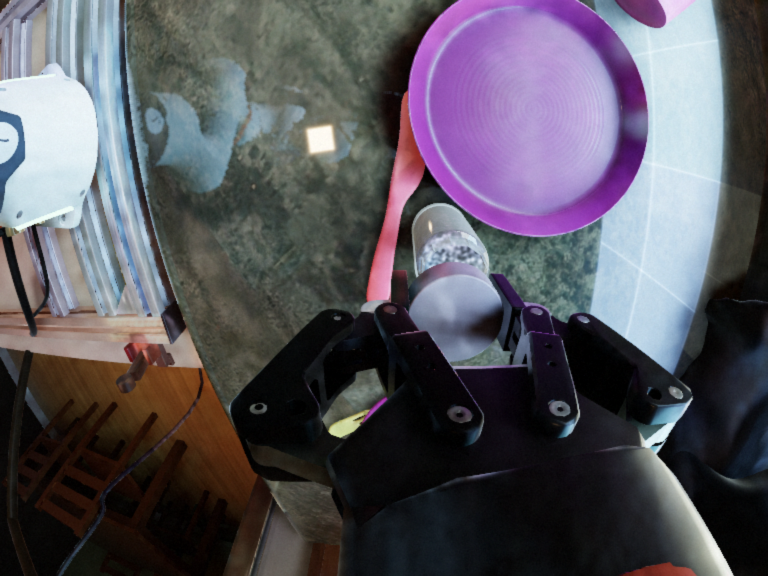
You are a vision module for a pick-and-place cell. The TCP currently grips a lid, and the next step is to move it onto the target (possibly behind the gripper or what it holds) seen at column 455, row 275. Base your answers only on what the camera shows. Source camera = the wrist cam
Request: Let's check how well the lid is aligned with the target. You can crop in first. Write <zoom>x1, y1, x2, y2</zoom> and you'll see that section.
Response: <zoom>330, 170, 500, 340</zoom>
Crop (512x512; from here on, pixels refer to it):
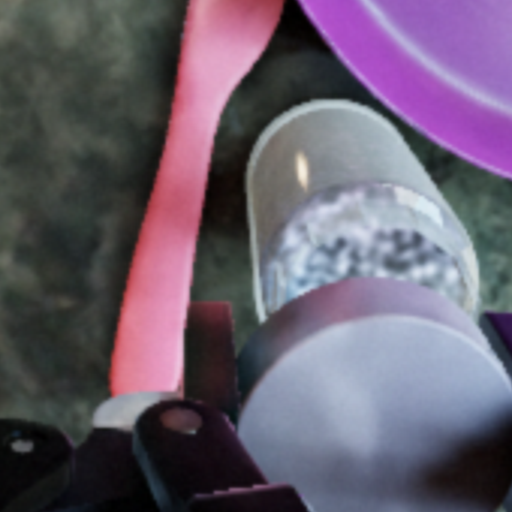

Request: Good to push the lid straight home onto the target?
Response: No. Swing the lid's rear end 2.0° to the left, pivoting on its leading end. Shift the lid 6 mm to the right and 2 mm toward the viewer. Then slide it straight on.

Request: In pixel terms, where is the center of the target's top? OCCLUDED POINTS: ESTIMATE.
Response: (377, 318)

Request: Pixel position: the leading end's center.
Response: (363, 407)

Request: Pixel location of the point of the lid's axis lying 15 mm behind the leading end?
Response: (379, 457)

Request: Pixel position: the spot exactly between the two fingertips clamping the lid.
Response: (348, 361)

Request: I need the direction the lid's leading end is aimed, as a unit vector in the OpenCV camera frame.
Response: [0.02, -0.41, 0.91]

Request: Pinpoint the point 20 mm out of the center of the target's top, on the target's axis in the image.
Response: (394, 369)

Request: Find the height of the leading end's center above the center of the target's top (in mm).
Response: 26 mm

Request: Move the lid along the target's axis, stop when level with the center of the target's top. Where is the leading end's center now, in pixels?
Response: (345, 337)
